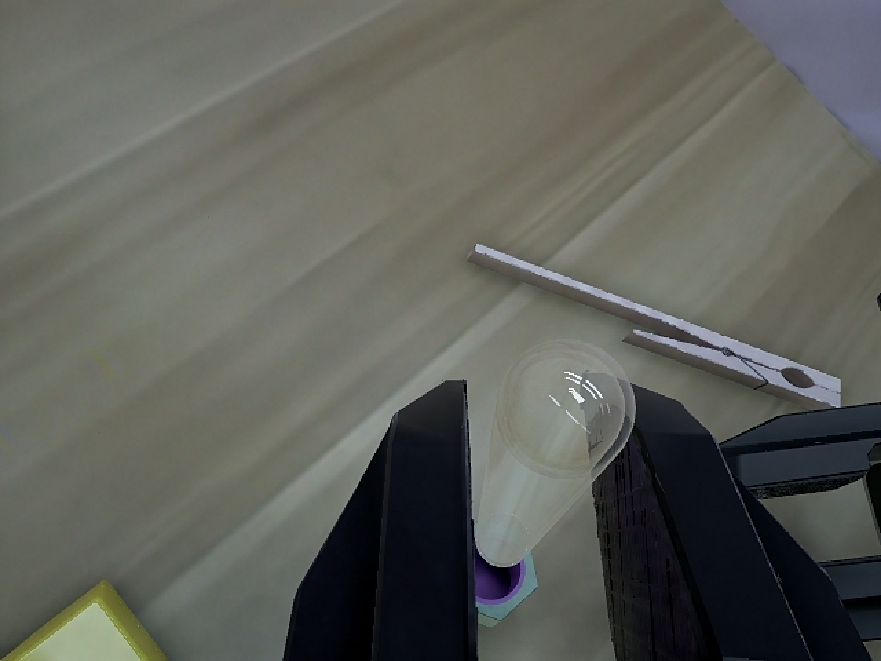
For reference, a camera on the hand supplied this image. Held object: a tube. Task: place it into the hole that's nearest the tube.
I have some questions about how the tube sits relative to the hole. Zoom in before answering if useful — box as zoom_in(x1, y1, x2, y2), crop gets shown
zoom_in(410, 430, 620, 640)
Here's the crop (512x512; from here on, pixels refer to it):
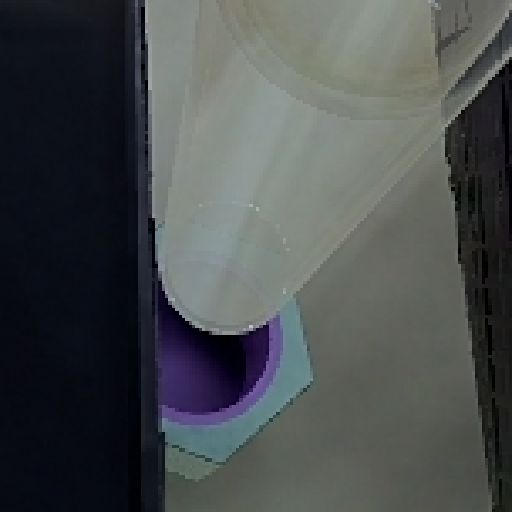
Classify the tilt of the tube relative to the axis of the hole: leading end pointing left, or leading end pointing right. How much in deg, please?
right, 1°
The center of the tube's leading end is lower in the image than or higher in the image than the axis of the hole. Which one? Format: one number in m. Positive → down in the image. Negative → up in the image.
-0.0074
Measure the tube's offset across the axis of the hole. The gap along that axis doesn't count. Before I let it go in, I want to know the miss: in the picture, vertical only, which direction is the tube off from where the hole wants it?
Up
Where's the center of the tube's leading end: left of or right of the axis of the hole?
right
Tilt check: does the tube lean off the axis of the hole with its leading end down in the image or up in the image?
up
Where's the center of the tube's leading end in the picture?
(226,264)
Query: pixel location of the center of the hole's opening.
(196,336)
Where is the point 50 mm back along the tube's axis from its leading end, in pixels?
(252,211)
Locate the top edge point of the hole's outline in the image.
(195,261)
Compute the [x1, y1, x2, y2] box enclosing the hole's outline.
[123, 261, 270, 413]
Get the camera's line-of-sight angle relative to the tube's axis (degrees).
6°
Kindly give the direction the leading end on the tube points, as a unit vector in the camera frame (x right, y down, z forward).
[0.03, 0.34, 0.94]
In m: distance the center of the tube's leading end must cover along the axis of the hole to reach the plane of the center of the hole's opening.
Hard to tell when looking along the axis: about 0.0000 to 0.0090 m. A side view would settle it.
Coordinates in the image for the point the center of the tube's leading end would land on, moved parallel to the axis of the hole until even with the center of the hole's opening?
(225,268)
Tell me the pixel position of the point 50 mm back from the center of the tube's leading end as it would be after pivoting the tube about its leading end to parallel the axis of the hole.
(262,188)
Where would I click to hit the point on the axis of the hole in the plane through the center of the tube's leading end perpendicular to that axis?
(198,333)
